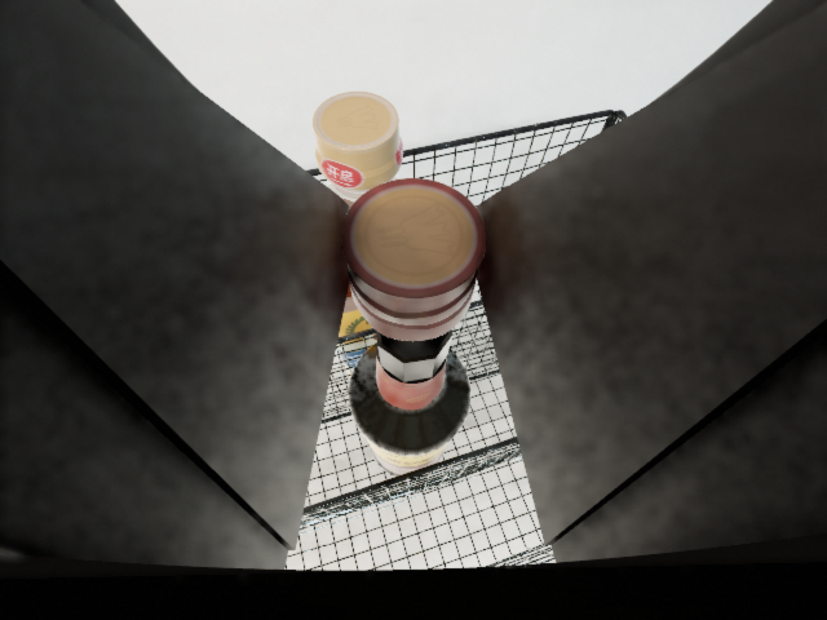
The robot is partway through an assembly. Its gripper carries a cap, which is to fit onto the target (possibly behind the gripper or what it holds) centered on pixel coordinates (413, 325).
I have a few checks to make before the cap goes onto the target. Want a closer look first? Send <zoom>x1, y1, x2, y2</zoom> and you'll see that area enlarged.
<zoom>280, 150, 550, 420</zoom>
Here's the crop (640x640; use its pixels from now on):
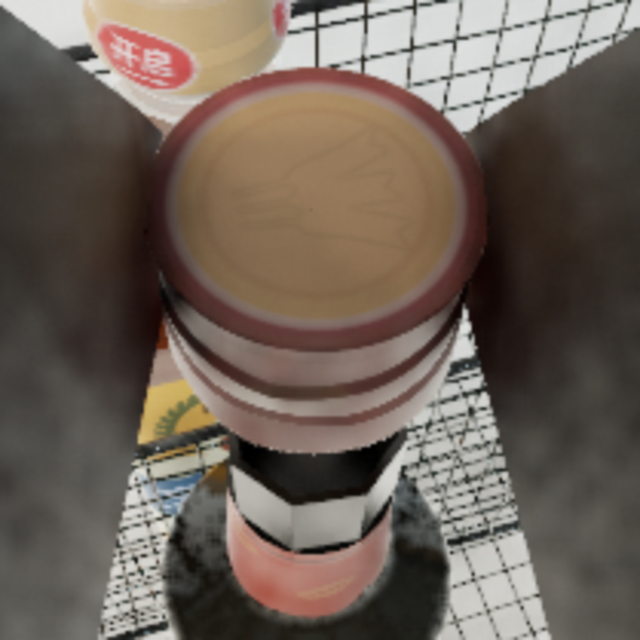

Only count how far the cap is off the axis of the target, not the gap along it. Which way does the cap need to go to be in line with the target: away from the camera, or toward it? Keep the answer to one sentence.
It needs to go away from the camera.

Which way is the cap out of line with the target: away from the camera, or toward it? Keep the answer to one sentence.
It is out of line toward the camera.

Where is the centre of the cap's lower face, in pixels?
(313, 328)

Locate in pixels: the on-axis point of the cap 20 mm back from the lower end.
(315, 225)

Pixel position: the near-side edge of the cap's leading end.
(308, 459)

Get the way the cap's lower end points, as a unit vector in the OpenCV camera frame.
[-0.01, 0.44, 0.90]

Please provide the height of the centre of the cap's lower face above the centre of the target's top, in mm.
29 mm

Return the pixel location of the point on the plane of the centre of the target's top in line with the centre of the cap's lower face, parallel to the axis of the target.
(310, 432)

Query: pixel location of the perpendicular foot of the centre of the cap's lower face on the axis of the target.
(318, 309)

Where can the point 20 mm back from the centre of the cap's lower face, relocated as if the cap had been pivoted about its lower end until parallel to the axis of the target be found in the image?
(316, 223)

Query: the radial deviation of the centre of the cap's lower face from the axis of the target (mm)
3 mm
